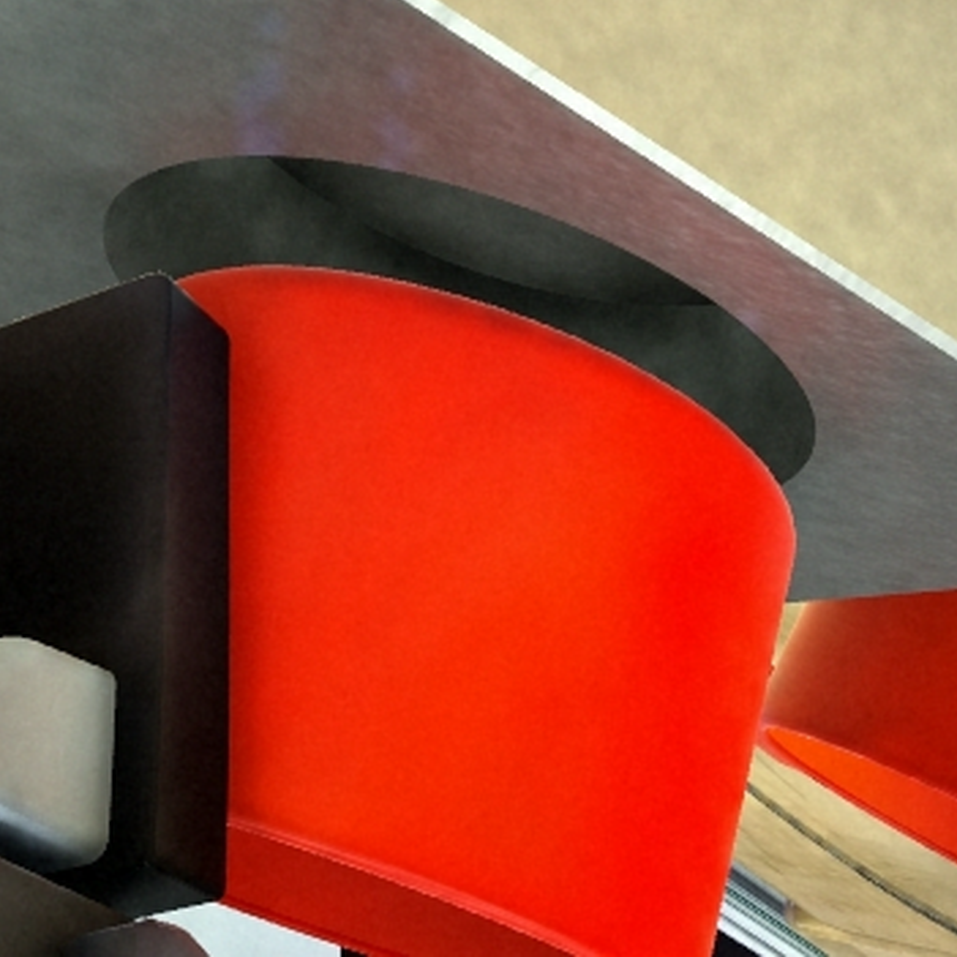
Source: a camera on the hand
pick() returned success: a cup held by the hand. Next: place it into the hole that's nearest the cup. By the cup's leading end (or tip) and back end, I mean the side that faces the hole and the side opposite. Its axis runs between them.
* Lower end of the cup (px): (460, 423)
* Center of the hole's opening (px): (450, 355)
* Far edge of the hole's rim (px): (417, 465)
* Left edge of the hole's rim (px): (102, 241)
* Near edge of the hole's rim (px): (498, 197)
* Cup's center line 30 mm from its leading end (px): (327, 824)
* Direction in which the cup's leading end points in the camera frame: [0.30, -0.87, 0.39]
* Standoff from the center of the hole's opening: 3.5 mm
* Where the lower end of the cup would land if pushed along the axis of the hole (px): (474, 380)
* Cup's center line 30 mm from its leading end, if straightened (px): (331, 825)
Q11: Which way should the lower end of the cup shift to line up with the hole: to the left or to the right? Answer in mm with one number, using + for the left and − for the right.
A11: 2.2
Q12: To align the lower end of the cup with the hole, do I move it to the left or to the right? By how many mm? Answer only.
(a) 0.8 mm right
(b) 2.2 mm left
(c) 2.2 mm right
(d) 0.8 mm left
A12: b
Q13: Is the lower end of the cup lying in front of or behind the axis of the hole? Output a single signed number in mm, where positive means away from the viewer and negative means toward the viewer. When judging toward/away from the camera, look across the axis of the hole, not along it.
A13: 3.4
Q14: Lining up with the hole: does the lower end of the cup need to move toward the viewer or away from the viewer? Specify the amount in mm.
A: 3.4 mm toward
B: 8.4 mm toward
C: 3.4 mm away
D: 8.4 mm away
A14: A
